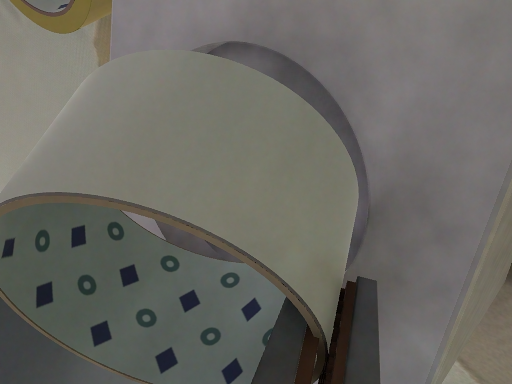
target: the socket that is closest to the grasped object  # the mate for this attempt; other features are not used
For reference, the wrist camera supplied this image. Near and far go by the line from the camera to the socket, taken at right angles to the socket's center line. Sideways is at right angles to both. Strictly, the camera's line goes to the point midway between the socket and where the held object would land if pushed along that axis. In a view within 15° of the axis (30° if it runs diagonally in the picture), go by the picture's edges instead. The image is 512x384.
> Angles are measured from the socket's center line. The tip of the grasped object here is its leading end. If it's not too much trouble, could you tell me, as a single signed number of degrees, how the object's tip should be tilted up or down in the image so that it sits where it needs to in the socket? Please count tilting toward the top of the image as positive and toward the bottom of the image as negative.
-30°
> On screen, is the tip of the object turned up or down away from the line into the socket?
up
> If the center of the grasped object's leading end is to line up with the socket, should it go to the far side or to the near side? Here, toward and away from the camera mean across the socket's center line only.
far side
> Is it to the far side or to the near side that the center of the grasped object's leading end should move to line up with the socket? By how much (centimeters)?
far side, 1.12 cm
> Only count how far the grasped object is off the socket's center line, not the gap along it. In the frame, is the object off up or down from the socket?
up
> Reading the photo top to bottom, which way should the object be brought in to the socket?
Toward the bottom
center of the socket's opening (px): (239,182)
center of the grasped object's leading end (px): (209,177)
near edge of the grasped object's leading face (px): (327,119)
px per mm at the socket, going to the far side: 2.5
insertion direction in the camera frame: [0.53, -0.31, 0.79]
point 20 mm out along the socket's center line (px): (201,202)
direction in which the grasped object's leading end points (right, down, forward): [0.26, -0.73, 0.64]
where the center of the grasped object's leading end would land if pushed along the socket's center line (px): (257,153)
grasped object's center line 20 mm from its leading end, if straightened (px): (159,200)
